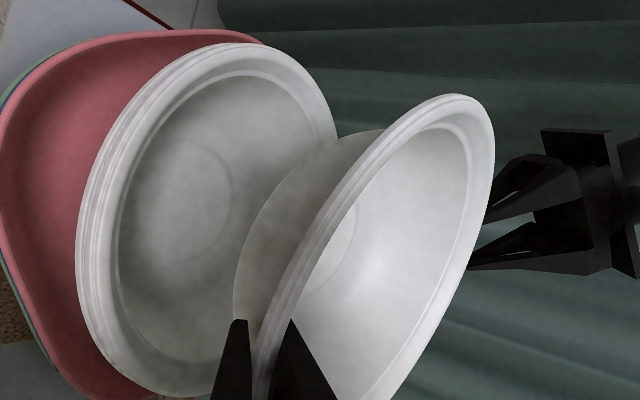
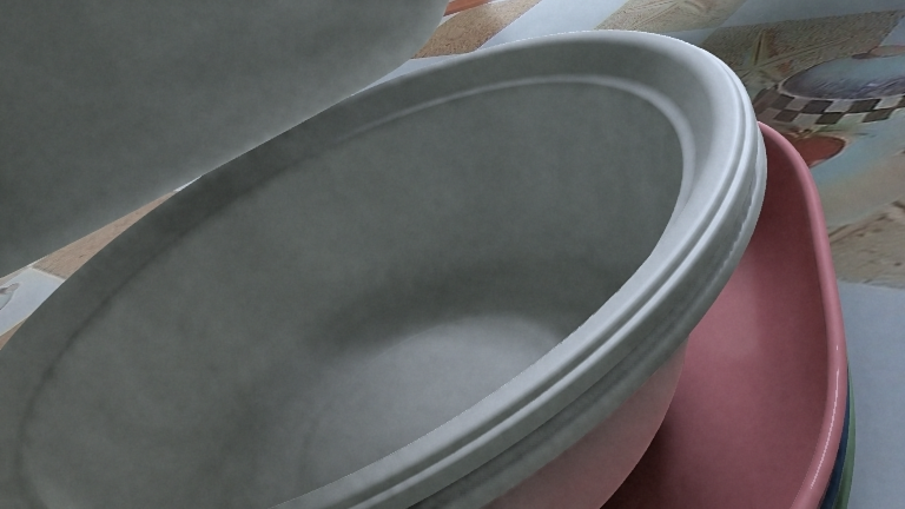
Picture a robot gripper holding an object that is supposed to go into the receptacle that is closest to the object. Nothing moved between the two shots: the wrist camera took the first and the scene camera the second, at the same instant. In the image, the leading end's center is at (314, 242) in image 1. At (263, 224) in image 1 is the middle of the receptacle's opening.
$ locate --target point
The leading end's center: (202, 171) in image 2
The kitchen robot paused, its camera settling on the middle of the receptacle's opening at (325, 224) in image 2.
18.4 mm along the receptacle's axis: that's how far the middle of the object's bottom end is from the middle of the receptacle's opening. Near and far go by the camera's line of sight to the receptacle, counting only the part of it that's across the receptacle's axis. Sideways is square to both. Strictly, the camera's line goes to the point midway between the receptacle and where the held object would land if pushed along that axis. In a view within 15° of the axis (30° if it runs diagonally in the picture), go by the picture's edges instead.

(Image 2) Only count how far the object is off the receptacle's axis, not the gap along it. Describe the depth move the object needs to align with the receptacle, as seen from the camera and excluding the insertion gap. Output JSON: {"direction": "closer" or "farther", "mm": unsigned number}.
{"direction": "farther", "mm": 2.5}
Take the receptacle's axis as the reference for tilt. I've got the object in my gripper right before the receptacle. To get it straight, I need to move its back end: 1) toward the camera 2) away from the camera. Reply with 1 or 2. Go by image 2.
1
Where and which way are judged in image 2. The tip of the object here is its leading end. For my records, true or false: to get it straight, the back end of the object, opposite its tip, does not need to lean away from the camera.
True
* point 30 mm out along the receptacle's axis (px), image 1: (326, 242)
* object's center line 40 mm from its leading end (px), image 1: (396, 290)
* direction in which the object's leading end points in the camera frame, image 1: [-0.74, -0.36, 0.56]
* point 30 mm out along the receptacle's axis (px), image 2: (232, 62)
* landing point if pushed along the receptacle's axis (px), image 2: (263, 267)
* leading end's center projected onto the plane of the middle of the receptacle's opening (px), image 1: (278, 232)
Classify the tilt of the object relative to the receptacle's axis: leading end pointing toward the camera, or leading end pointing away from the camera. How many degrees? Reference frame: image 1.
away, 5°
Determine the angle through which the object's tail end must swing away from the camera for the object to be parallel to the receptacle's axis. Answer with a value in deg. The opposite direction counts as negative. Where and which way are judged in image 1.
5
